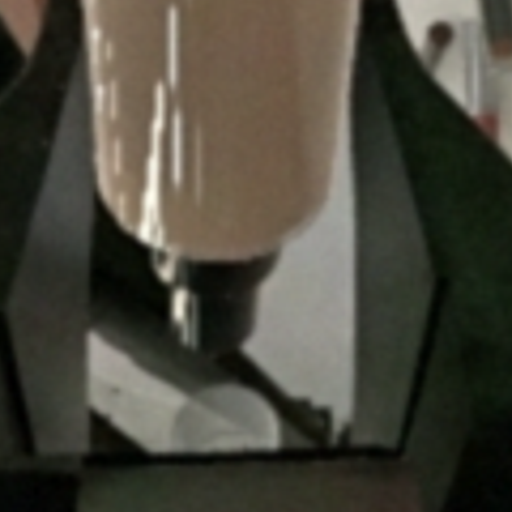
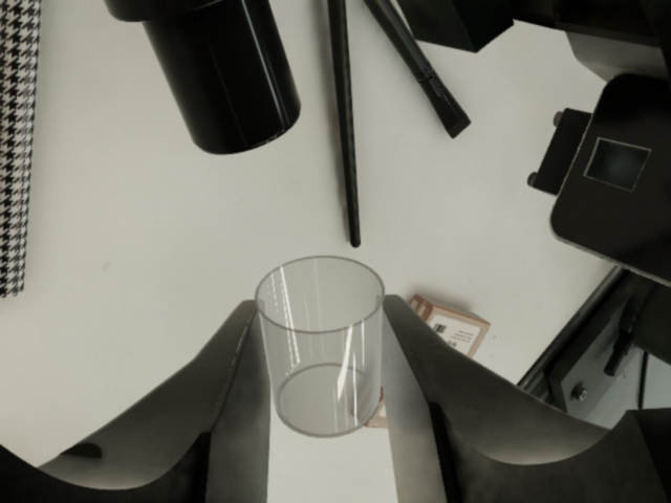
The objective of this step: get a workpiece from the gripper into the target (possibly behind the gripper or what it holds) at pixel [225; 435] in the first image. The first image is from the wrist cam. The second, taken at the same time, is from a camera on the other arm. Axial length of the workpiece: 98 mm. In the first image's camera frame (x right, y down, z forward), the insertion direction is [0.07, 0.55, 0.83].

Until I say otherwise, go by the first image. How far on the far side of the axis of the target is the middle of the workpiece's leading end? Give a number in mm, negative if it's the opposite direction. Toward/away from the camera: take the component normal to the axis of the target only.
+10.2

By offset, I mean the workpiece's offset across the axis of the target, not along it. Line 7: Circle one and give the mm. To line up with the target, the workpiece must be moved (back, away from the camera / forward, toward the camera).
Forward, toward the camera, 10.2 mm

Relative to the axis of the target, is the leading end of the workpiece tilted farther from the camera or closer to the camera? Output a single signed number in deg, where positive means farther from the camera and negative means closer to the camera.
-11.2

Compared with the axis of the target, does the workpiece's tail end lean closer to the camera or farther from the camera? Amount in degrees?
Farther, 11.2°

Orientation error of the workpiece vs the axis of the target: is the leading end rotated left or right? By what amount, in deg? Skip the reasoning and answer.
Left, 6.4°

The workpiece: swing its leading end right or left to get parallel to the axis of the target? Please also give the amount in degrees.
Right, 6.4°
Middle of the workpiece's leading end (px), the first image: (213, 321)
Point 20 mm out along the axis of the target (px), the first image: (219, 400)
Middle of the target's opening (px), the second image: (319, 291)
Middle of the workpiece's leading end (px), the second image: (249, 127)
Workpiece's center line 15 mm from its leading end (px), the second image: (211, 27)
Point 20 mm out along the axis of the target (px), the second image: (312, 189)
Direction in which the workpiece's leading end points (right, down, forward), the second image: [0.26, 0.77, 0.59]
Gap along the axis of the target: 33.8 mm
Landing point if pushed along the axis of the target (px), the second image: (271, 315)
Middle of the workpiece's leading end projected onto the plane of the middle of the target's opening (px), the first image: (224, 389)
